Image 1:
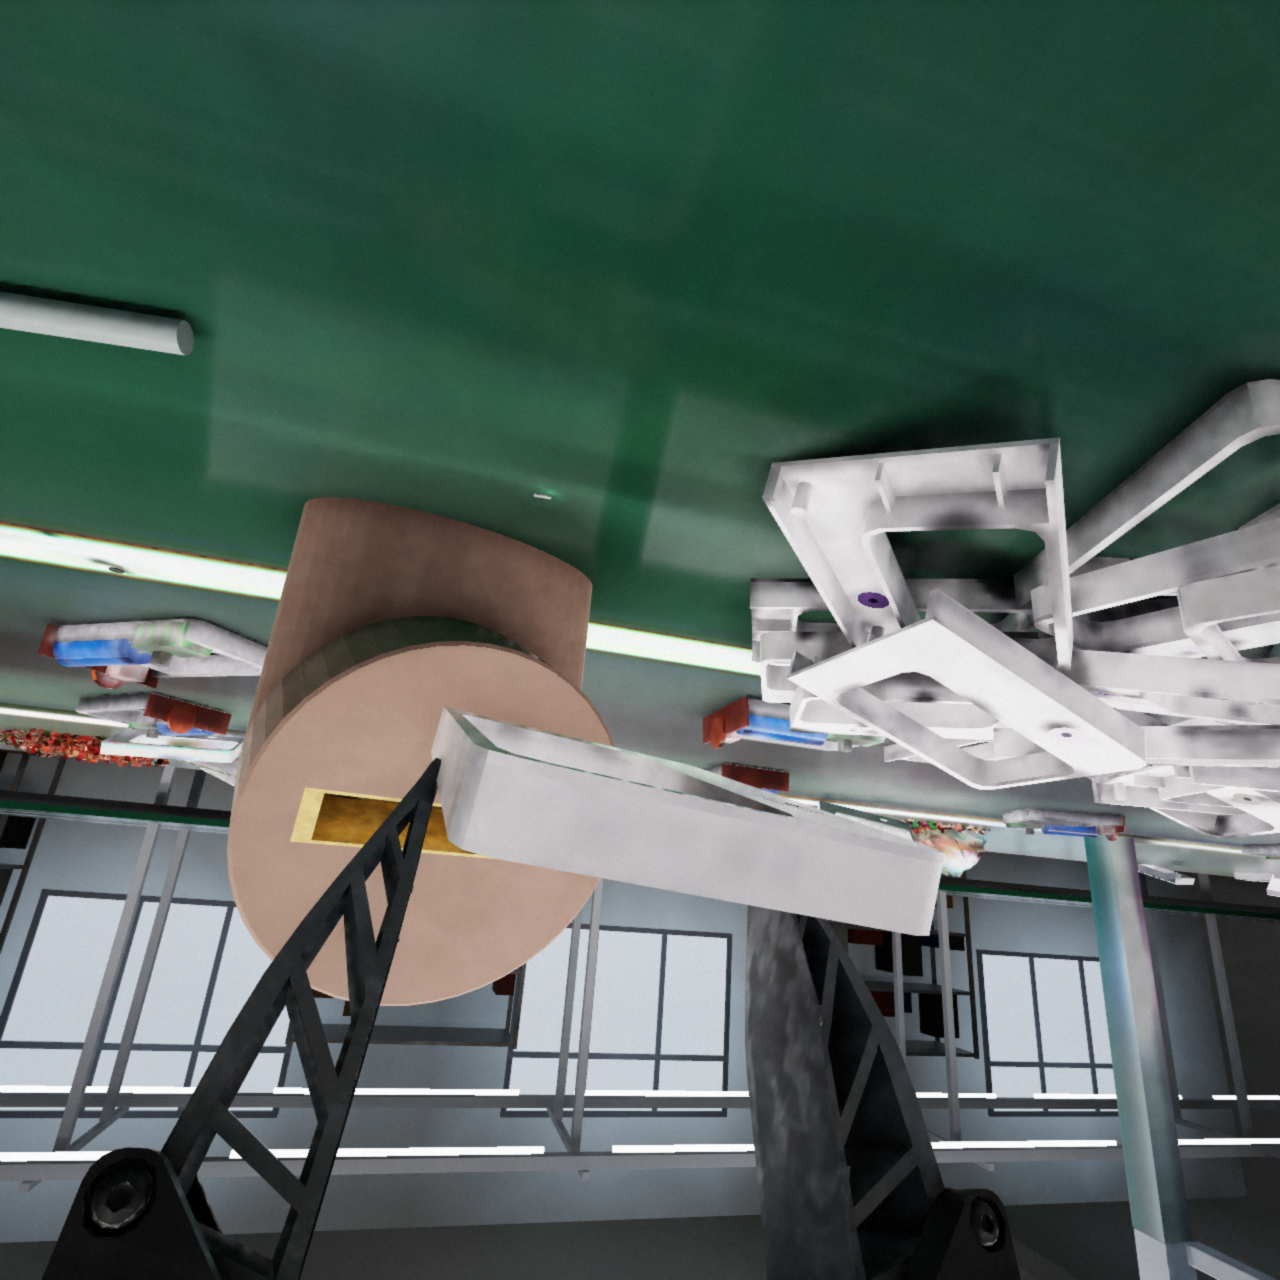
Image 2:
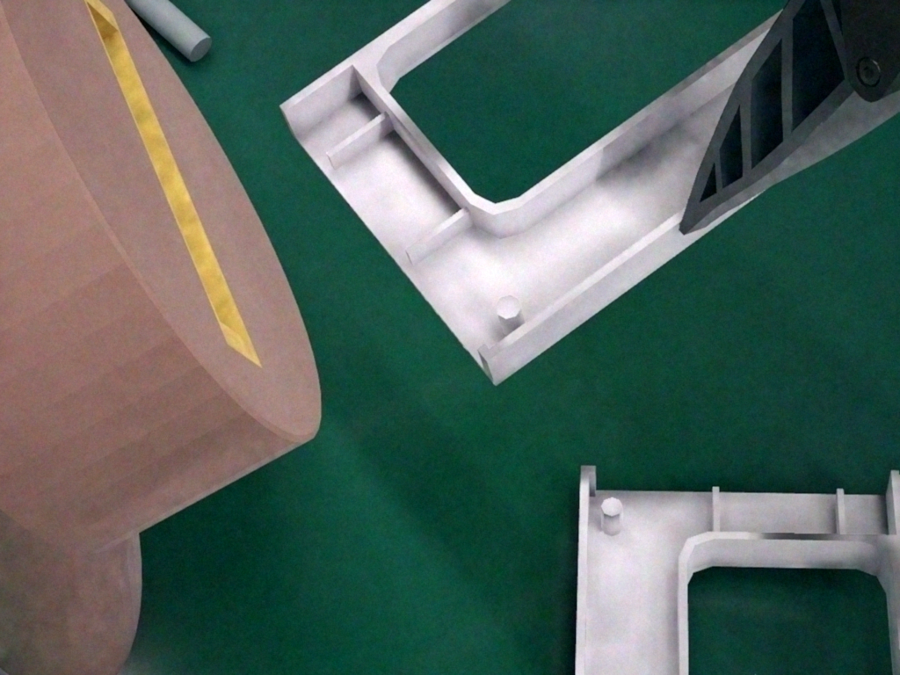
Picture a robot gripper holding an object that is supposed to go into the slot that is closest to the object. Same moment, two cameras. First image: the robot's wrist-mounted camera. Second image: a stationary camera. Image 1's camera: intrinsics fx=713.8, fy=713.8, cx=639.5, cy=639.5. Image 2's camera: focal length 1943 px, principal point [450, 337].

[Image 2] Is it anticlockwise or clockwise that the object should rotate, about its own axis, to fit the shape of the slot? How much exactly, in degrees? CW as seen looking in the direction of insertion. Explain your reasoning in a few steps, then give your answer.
Across its leading end, its midline runs from [286, 121] to [491, 374]
Matched to the slot, that would run from [285, 119] to [491, 375]
So it's rolled about 1° clockwise
Answer: anticlockwise, 1°
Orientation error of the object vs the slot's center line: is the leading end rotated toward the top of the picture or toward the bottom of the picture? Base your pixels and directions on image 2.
down
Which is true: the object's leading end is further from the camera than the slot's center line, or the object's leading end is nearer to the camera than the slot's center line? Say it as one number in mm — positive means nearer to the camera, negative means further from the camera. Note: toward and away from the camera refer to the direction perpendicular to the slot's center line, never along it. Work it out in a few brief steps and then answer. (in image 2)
Image 2: leading end at [384, 242], slot at [166, 167]
Image 1: leading end at [568, 758], slot at [448, 830]
Let g be the gap along the axis, d the offset away from image 2's camera, and s the offset downward in image 2
s ≈ 29.1 mm
In image 2 it looks 26.2 mm out along the axis: 0.98 g + 0.22 d - 0.01 s = 26.2
In image 1 it looks -1.2 mm out along the axis: 0.47 g - 0.87 d + 0.15 s = -1.2
Solving: g = 22.8 mm, d = 18.7 mm
Answer: -18.7
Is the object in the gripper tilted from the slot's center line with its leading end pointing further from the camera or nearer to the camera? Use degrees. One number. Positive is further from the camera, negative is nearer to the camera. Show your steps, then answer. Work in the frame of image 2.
If it were straight, the object would be seen about 82° from end-on
It's seen about 97° from end-on
Its rear end leans 97 - 82 = 15° further from the camera, so its leading end points nearer to the camera
Answer: -15
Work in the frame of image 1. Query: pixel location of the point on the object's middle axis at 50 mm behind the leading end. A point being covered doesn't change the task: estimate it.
[625, 791]
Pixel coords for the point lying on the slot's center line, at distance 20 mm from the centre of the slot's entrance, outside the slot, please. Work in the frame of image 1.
[466, 865]
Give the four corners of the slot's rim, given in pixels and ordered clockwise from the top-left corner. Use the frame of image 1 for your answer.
[324, 793], [565, 821], [553, 861], [311, 839]
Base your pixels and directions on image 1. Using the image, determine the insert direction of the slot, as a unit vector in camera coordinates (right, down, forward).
[-0.45, -0.19, 0.87]
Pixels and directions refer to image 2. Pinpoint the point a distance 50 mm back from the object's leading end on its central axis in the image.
[612, 80]
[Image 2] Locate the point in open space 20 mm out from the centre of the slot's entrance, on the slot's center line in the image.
[270, 108]
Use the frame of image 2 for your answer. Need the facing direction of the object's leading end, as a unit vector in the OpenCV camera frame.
[-0.81, 0.58, -0.12]
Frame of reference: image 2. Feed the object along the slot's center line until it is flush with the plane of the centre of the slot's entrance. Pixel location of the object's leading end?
[272, 305]
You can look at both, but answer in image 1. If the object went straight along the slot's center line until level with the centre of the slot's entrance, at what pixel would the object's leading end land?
[538, 730]
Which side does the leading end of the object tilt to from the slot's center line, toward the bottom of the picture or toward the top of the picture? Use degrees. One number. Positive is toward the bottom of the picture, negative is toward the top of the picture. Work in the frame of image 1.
+14
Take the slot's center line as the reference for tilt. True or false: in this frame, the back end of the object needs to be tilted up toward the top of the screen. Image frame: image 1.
False
